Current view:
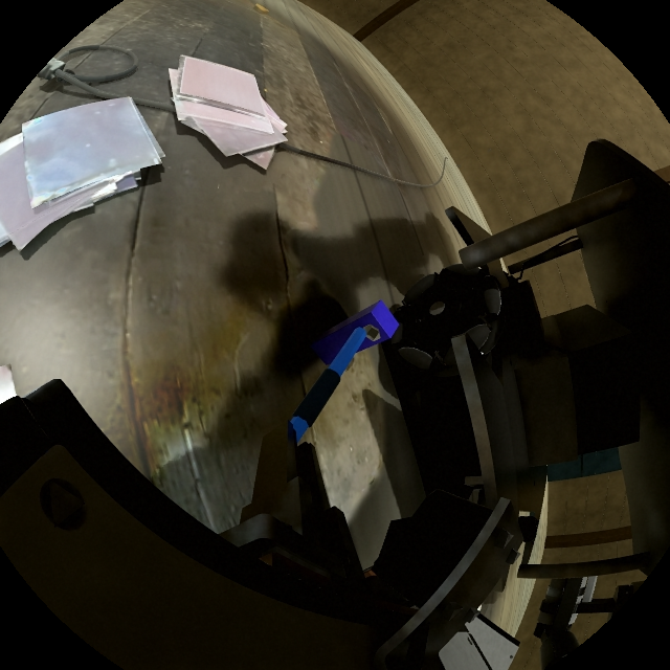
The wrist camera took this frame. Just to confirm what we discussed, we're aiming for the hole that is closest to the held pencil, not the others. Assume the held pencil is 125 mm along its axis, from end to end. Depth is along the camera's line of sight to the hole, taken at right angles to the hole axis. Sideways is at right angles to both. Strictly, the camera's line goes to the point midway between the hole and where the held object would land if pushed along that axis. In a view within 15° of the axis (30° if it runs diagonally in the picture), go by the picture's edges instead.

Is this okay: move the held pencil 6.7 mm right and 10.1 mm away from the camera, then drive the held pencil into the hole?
No. Tilt the held pencil's back end 4 deg left, pivoting on its leading end. Then make that move, and push it straight in.
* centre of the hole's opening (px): (371, 332)
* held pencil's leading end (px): (360, 332)
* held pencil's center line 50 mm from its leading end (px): (328, 381)
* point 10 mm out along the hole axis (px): (366, 340)
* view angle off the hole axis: 42 deg
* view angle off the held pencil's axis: 44 deg
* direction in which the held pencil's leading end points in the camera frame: [0.45, -0.59, 0.67]
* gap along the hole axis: 17.4 mm
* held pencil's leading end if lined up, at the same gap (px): (362, 345)
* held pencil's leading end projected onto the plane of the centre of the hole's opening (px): (370, 319)
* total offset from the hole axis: 12.1 mm
